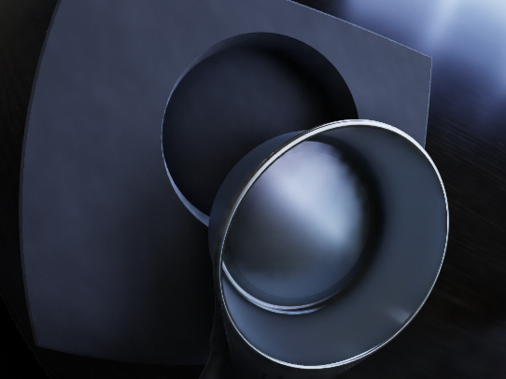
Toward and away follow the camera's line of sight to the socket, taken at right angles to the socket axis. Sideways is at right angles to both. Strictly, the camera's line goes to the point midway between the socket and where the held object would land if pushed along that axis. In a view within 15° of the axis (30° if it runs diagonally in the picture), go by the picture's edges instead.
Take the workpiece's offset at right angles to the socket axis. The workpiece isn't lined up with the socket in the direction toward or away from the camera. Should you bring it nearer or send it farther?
Nearer
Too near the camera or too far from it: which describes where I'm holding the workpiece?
Too far from it.
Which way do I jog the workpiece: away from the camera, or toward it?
toward
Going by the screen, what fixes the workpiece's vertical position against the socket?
Bring it higher
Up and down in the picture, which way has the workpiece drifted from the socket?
Down
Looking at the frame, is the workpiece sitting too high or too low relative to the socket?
Too low
